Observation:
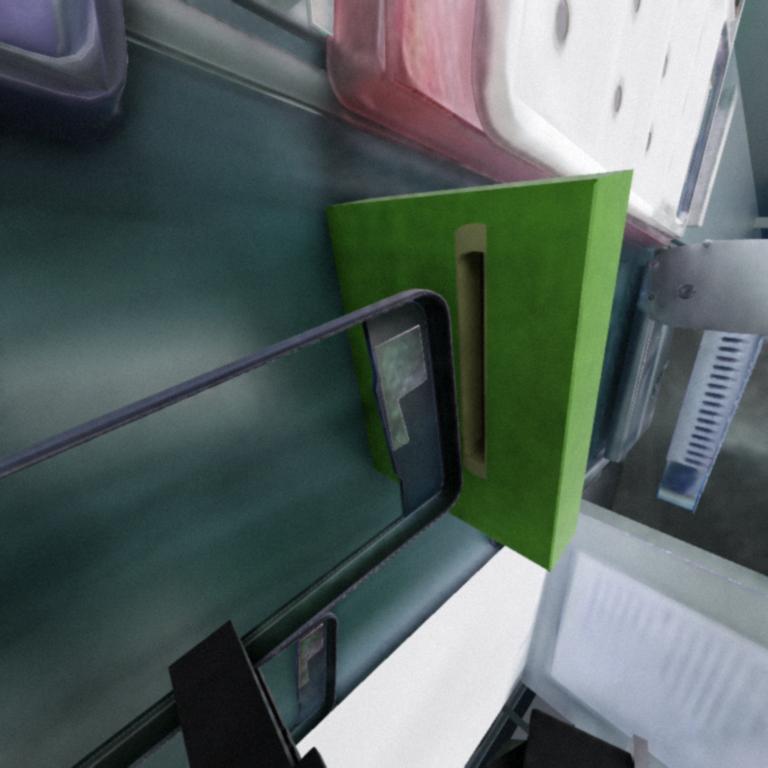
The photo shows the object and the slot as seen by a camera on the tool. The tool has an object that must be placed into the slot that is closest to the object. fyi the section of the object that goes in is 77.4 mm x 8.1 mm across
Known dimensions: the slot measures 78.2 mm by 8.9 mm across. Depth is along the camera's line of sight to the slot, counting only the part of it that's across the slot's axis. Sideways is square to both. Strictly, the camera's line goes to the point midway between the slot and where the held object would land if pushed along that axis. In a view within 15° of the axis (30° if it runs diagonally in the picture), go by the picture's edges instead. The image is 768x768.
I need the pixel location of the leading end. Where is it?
[449, 403]
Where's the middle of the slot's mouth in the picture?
[472, 370]
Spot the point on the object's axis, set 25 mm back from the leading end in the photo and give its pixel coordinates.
[384, 445]
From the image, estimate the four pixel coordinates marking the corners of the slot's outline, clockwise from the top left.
[457, 250], [483, 251], [484, 464], [465, 455]
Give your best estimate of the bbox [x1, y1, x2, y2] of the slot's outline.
[457, 250, 484, 464]
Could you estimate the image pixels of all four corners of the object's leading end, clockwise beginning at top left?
[429, 293], [450, 297], [464, 489], [448, 477]
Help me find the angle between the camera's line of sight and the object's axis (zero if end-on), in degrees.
56
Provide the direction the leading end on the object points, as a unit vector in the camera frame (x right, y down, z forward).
[0.78, -0.43, 0.45]
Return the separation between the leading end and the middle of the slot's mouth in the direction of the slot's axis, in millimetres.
19.7
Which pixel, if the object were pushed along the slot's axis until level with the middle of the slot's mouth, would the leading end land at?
[484, 377]
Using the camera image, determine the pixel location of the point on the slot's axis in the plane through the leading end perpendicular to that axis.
[437, 395]
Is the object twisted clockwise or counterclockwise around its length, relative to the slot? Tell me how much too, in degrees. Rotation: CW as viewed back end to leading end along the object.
1 degree clockwise
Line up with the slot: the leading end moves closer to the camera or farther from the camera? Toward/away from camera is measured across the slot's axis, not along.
Farther
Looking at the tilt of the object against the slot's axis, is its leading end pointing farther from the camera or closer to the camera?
Closer
